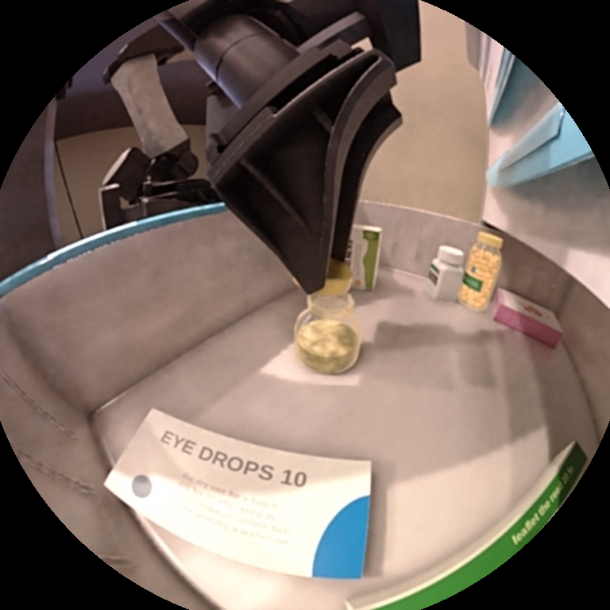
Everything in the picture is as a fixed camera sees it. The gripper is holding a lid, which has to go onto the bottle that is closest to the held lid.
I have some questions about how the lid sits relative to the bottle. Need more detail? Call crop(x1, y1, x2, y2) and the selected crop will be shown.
crop(280, 240, 390, 350)
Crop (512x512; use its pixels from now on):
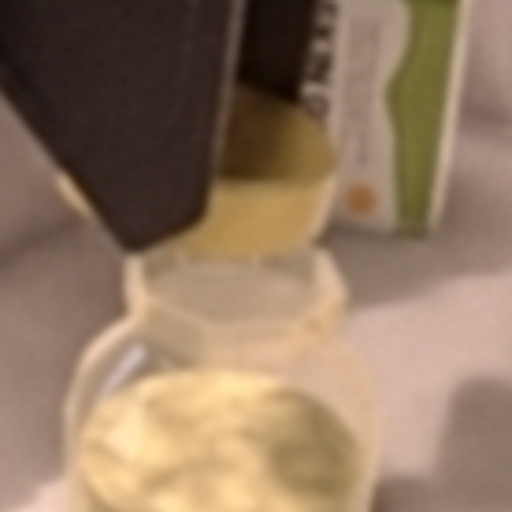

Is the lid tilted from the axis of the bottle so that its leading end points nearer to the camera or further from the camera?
Further

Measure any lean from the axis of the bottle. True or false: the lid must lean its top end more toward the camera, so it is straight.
False

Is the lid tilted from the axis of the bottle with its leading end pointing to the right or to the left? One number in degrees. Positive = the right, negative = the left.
-8
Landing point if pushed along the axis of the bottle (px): (189, 259)

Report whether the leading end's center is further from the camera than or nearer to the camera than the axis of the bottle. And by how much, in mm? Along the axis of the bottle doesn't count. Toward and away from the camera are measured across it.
Further, 3 mm

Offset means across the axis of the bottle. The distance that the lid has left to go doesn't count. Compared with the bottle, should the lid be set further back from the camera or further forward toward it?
Further forward
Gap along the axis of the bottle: 11 mm
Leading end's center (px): (193, 187)

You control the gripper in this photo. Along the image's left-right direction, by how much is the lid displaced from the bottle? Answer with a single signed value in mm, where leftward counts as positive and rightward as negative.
+7 mm

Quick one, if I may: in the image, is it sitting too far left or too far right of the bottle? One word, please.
left
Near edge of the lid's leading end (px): (184, 253)
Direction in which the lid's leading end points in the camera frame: [-0.14, 0.83, 0.54]
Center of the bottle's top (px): (236, 273)
